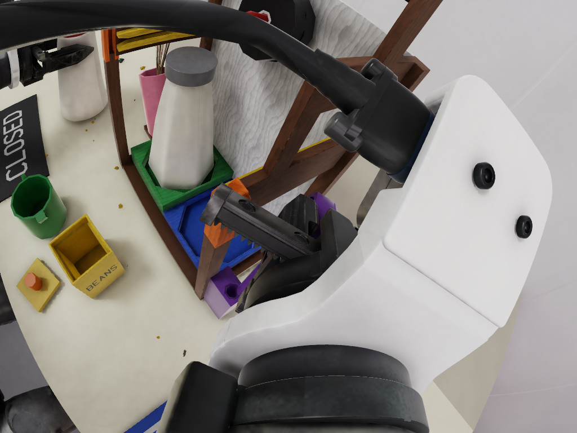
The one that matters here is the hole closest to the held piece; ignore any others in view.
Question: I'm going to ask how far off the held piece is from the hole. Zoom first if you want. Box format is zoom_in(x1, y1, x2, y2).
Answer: zoom_in(210, 240, 310, 340)
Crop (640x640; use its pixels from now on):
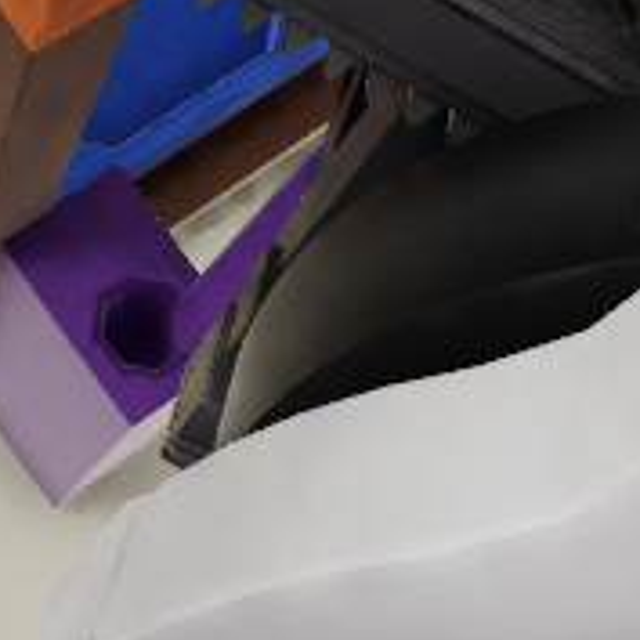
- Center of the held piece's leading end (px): x=197, y=334
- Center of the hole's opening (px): x=147, y=324
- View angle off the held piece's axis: 35.0°
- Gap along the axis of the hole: 3 mm
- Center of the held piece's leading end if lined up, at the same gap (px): x=150, y=319
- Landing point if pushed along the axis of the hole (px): x=193, y=338
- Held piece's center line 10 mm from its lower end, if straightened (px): x=212, y=317
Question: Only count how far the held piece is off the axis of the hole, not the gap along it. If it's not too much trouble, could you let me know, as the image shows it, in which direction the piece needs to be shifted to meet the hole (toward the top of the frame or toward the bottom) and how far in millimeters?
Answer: Toward the top of the frame, 1 mm
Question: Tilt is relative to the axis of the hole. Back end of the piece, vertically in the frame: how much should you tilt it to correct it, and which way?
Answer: 14.3°, down
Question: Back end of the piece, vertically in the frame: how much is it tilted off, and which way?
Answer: 14.3°, up
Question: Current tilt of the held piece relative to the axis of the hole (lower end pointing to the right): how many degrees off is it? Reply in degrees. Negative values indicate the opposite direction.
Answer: -11.7
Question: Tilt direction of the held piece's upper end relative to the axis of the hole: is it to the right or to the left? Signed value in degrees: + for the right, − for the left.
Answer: 11.7
